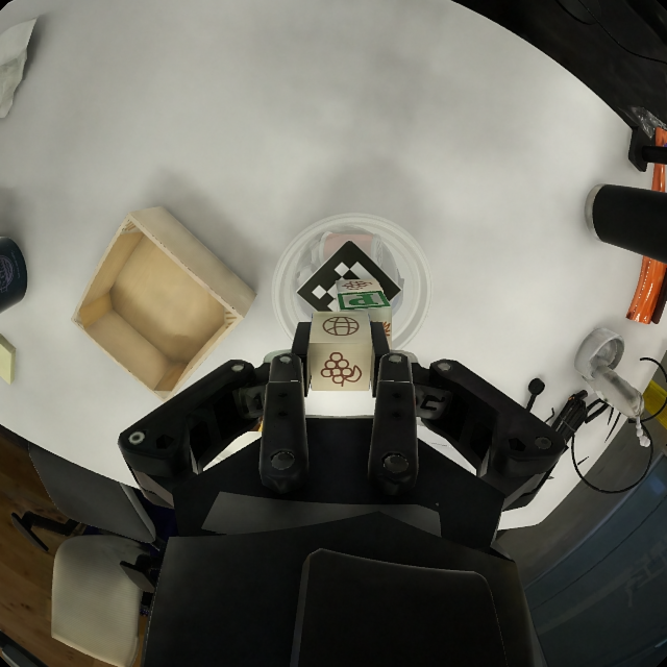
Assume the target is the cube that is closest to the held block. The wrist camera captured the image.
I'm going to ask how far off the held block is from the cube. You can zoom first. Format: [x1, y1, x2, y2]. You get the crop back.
[250, 230, 450, 430]
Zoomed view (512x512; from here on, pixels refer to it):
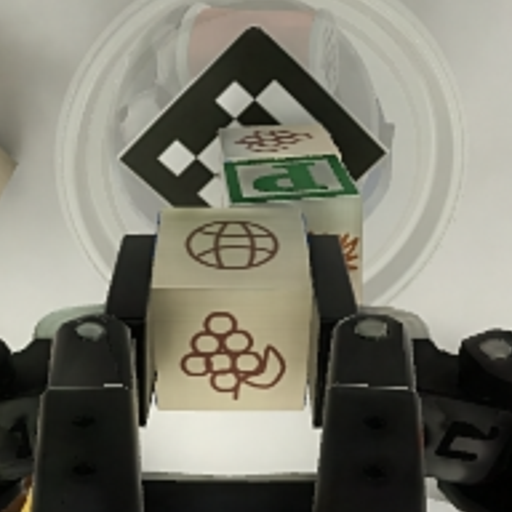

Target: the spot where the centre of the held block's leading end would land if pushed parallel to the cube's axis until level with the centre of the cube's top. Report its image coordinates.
x=229, y=255

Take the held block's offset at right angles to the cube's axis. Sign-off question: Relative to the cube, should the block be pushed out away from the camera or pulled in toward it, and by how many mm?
Out away from the camera, 5 mm

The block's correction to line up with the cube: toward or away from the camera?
Away

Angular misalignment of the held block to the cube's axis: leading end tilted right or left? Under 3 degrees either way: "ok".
right

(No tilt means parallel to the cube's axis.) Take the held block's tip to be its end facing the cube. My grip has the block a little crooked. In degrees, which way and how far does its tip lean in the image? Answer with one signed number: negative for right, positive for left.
-5.3°

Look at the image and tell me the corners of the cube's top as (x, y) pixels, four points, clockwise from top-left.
x=227, y=203, x=363, y=193, x=362, y=313, x=235, y=325

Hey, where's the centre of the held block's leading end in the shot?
x=230, y=266

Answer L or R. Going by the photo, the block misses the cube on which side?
L

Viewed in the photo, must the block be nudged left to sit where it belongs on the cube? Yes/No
No

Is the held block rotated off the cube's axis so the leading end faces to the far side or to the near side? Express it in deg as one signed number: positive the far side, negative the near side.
-6.8

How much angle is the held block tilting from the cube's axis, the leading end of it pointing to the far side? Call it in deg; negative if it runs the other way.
-6.8

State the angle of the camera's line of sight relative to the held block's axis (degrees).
33.2

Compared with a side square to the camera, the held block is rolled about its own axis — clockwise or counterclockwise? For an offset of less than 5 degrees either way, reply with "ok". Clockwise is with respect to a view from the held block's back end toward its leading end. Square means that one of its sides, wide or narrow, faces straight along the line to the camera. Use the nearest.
ok

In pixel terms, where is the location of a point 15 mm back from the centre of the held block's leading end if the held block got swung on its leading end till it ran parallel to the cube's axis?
x=235, y=299

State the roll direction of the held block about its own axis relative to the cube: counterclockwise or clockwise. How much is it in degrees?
3.7 degrees clockwise

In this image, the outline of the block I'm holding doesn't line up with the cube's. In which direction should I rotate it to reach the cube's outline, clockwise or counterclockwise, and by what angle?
Counterclockwise, 3.7°.

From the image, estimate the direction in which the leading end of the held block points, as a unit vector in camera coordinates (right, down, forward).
[0.01, -0.55, 0.84]

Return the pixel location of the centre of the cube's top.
x=298, y=261

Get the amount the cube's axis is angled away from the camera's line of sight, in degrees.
26.4

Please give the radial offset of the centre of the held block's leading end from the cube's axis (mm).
15
